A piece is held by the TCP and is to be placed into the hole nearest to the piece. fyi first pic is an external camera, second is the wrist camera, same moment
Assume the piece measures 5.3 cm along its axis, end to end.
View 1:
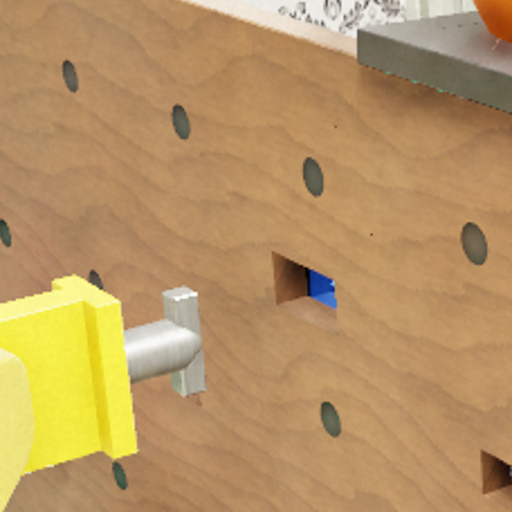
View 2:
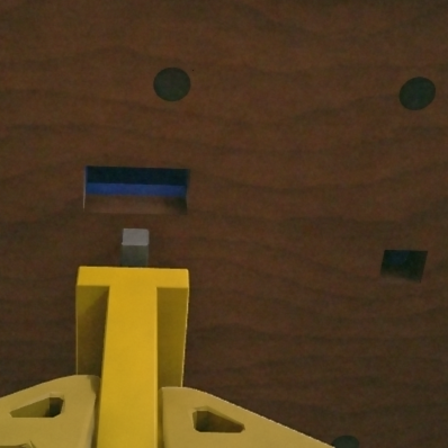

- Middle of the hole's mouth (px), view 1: (304, 292)
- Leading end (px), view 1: (196, 338)
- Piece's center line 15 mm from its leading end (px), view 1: (106, 363)
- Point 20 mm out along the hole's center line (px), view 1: (192, 324)
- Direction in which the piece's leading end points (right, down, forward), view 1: [0.79, -0.27, 0.55]
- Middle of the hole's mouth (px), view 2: (136, 190)
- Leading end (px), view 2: (133, 272)
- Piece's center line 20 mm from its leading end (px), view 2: (129, 367)
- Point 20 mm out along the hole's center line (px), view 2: (135, 260)
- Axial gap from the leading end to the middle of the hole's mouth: 19.5 mm
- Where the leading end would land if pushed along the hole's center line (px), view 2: (135, 202)
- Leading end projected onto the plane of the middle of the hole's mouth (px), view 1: (305, 307)

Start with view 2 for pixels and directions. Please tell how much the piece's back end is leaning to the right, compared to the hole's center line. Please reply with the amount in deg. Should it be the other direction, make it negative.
-1

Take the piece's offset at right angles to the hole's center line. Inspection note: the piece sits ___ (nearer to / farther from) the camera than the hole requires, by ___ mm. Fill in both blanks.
Farther from, 2.4 mm

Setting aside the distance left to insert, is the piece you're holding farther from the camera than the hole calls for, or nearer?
Farther
